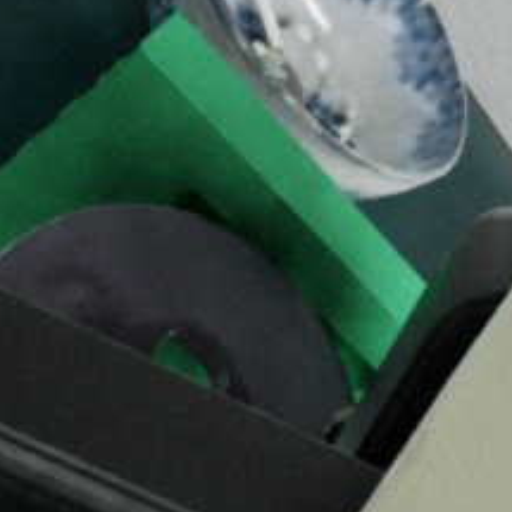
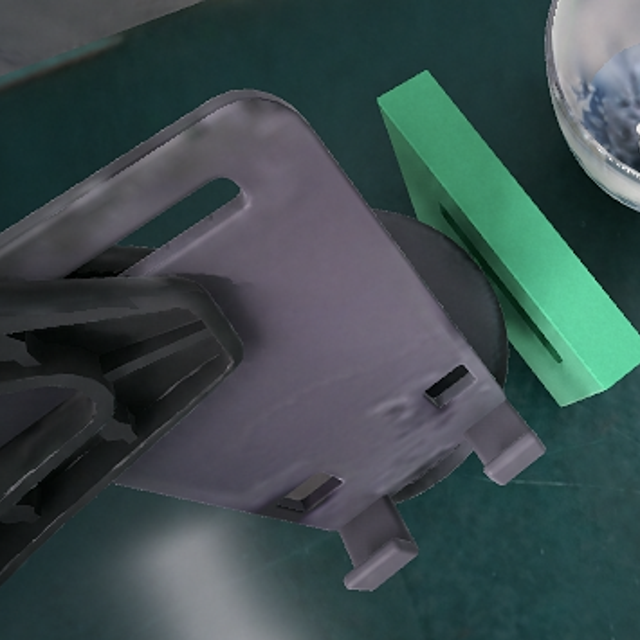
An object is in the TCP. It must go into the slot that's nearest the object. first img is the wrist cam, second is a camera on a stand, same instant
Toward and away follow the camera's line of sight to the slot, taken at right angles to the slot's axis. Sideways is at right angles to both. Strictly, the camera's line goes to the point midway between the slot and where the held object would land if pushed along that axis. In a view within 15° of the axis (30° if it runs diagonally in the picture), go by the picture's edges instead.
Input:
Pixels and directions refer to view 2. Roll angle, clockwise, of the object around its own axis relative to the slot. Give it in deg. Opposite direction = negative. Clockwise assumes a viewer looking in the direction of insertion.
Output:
1

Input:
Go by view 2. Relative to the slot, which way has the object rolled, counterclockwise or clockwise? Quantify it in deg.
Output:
Clockwise, 1 degree

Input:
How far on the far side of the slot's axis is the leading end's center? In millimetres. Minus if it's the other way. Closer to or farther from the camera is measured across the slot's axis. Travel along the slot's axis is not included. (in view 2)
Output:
-4

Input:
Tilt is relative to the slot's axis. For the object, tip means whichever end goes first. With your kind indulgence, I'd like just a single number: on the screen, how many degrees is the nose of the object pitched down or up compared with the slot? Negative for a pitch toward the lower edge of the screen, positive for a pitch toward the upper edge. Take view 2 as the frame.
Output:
+2°

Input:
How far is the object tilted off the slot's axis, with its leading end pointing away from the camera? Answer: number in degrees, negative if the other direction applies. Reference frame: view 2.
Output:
-4

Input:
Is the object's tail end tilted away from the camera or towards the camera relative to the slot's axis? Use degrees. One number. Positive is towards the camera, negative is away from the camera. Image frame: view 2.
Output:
-4
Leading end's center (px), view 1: x=276, y=277
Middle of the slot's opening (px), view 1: x=280, y=298
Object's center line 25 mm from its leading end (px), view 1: x=229, y=359
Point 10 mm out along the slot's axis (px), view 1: x=265, y=327
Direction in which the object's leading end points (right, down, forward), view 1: [0.23, -0.68, 0.70]
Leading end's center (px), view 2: x=479, y=267
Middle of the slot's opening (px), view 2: x=499, y=283
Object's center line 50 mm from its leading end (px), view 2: x=338, y=370
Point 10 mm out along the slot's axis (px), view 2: x=473, y=302
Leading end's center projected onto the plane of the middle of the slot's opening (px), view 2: x=487, y=261
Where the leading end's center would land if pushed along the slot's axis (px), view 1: x=281, y=268
